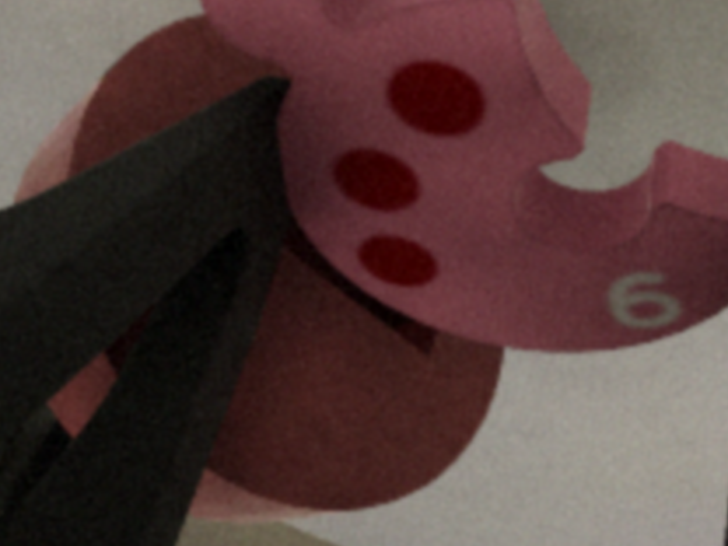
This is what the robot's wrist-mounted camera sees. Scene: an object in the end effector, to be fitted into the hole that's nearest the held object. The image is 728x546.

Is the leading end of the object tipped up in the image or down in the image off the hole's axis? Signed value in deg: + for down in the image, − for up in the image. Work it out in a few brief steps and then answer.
Leading end at (369, 260)
30 mm back along its center line: (575, 156)
If it were straight, that would be at (574, 153)
The difference has a component of 3.2 px down in the image
At about 10.66 px/mm, that's 3.2 / 10.66 = 0.3 mm
Its tail end leans asin(0.3 / 30) = 1° that way, so its leading end points up in the image
Answer: -1
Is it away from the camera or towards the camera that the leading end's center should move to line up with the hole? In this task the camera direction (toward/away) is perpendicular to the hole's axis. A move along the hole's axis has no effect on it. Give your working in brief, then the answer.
Leading end at (369, 260), hole at (321, 242)
Gap along the axis ≈ 16.5 mm
Pushed straight in, it lands at (286, 299)
Its miss has a component of 57.7 px towards the camera
Scale that way ≈ 5.82 px/mm
Offset = 57.7 / 5.82 = 9.9 mm
Answer: Away
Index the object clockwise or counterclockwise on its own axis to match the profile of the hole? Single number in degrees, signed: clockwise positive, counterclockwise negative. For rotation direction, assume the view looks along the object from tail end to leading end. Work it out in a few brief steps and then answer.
Across its leading end, its midline runs from (313, 217) to (422, 299)
Matched to the hole, that would run from (314, 215) to (422, 301)
So it's rolled about 2° counterclockwise
Answer: 2
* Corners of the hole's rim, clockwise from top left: (209, 115), (444, 307), (429, 356), (179, 160)
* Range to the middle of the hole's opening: 12.2 cm
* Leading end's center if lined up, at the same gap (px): (402, 198)
